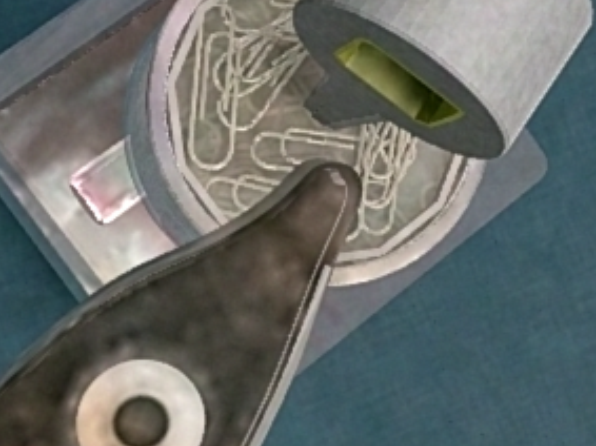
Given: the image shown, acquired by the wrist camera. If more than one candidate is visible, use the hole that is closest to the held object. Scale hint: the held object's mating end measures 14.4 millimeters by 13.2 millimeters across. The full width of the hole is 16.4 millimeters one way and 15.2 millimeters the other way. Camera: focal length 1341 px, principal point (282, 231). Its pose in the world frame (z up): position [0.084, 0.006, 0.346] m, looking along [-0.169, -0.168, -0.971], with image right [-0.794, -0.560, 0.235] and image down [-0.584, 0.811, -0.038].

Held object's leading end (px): (345, 165)
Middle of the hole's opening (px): (396, 84)
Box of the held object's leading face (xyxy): [322, 150, 369, 180]
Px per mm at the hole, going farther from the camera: 2.2
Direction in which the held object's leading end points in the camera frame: [0.62, -0.78, 0.03]
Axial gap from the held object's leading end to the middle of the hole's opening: 14.1 mm
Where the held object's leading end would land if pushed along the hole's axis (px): (402, 82)
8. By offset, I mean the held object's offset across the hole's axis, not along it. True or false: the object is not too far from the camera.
True
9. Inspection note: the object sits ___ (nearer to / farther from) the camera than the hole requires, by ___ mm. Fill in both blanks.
Nearer to, 2.1 mm
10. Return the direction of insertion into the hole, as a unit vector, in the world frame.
[0.00, -1.00, 0.00]
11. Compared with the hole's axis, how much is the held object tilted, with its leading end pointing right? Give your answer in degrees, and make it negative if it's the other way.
4
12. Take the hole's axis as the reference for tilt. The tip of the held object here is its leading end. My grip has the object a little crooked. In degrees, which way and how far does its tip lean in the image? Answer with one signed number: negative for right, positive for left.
-4°
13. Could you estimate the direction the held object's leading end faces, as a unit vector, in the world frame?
[-0.04, -0.99, 0.14]
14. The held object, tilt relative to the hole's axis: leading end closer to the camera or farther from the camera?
Closer
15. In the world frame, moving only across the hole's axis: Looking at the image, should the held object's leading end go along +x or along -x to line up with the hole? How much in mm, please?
+x, 0.1 mm
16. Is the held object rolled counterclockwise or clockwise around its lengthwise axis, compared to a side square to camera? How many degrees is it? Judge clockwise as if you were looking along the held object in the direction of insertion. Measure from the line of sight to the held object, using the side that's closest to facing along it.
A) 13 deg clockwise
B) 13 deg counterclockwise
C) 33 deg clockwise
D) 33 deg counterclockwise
A
